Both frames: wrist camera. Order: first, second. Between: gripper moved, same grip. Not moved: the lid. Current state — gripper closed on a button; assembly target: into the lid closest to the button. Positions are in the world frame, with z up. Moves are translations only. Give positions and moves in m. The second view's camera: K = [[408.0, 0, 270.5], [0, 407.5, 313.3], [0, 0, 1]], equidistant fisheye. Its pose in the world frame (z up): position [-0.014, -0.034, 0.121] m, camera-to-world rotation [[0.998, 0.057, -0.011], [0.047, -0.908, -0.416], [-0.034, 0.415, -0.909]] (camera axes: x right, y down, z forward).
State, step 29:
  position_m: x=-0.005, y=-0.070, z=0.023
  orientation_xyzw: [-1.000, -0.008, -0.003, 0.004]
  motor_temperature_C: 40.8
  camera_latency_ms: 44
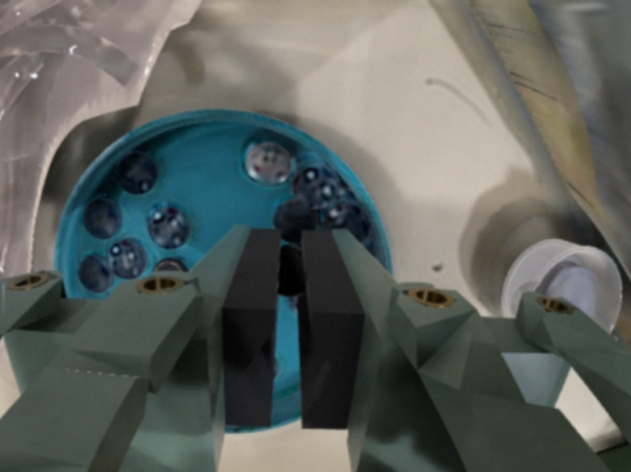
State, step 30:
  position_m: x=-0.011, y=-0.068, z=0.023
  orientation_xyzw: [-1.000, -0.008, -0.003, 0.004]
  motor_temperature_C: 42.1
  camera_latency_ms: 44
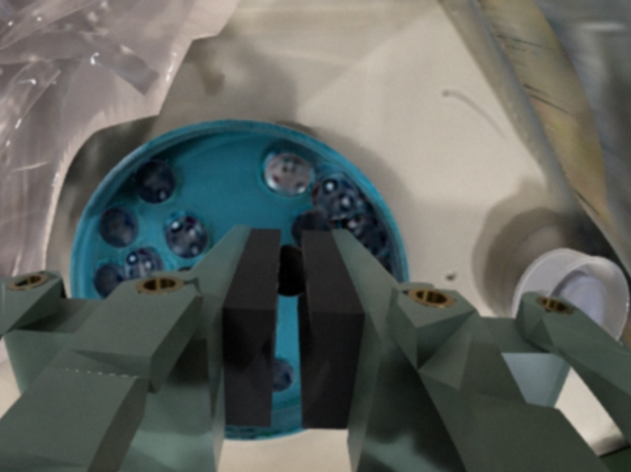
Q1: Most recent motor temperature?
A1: 42.1 C
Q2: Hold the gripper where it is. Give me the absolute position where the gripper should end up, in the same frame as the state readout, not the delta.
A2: x=-0.011, y=-0.068, z=0.023
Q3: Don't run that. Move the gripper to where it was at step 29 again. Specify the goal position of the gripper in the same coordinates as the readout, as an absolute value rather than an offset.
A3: x=-0.005, y=-0.070, z=0.023
